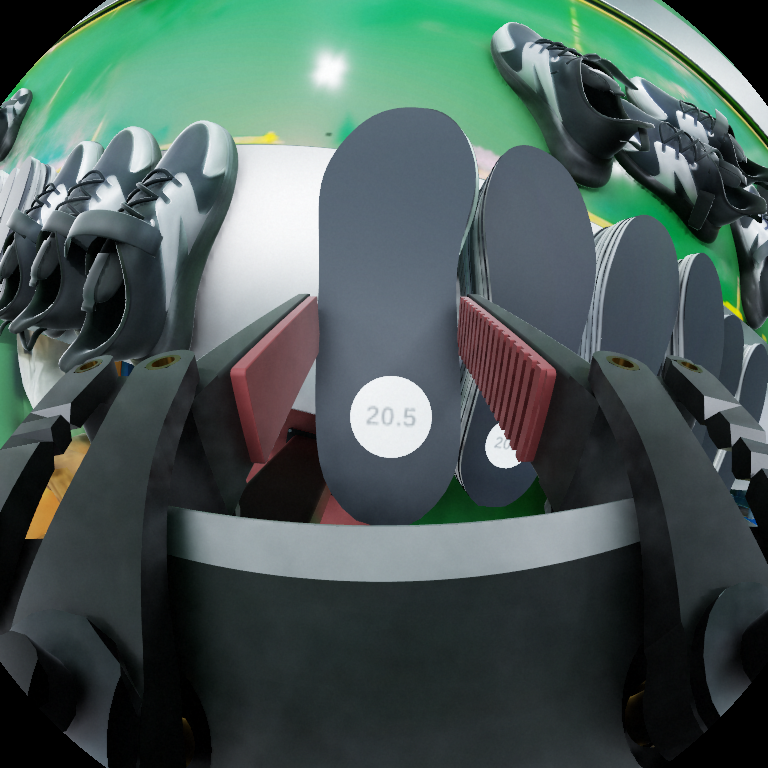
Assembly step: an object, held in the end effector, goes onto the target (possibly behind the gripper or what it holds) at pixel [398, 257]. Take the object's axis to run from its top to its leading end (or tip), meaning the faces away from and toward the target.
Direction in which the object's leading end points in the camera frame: [-0.01, 0.18, 0.98]
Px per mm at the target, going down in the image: 1.7
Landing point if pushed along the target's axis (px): (387, 266)
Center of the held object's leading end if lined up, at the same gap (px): (401, 235)
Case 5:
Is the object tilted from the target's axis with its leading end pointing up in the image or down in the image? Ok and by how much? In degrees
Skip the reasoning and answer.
Down, 17 degrees
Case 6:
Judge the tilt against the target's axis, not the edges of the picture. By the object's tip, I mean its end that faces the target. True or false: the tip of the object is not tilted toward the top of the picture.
True
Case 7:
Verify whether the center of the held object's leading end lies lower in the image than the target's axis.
Yes
